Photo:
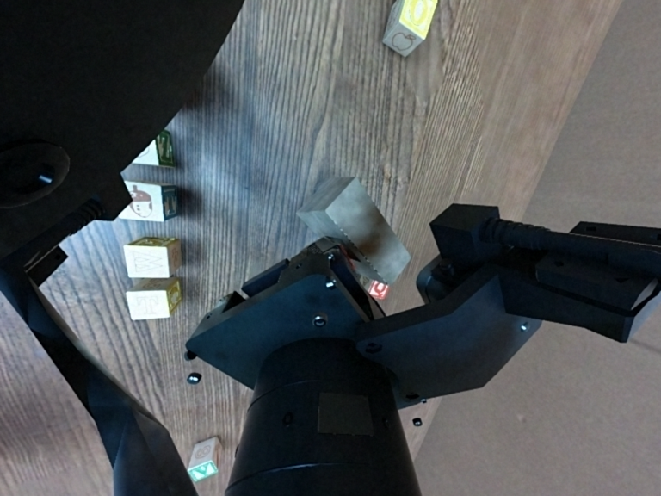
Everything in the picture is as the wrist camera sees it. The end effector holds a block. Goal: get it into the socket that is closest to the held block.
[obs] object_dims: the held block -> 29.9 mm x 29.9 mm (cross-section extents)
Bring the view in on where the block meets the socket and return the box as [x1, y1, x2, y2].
[290, 200, 390, 300]
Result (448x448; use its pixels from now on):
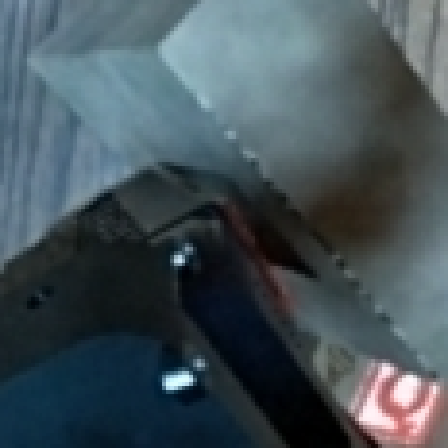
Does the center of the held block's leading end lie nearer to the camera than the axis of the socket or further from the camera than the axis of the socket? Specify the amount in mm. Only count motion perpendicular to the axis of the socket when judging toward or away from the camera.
Unclear from this view: probably between 10.0 mm nearer and 3.0 mm further. I'd look again from closer, or from another side.
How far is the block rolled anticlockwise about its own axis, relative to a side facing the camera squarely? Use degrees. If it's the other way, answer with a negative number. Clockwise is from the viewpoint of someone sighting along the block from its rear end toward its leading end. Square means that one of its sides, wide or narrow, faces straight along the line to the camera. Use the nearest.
-35
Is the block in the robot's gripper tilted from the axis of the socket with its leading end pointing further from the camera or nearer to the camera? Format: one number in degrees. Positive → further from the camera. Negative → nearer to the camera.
+1
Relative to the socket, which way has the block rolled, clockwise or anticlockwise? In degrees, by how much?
7° clockwise
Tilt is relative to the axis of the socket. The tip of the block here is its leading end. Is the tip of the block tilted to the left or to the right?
The tip is tilted to the right.
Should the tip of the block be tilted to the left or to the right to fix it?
The tip should be tilted to the left.
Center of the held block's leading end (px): x=221, y=232
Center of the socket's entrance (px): x=233, y=218
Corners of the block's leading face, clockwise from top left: x=149, y=159, x=229, y=195, x=298, y=308, x=215, y=261
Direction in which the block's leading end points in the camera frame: [0.73, -0.65, 0.23]
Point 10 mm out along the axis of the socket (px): x=202, y=255
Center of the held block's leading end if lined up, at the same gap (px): x=219, y=236
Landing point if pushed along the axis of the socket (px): x=236, y=214
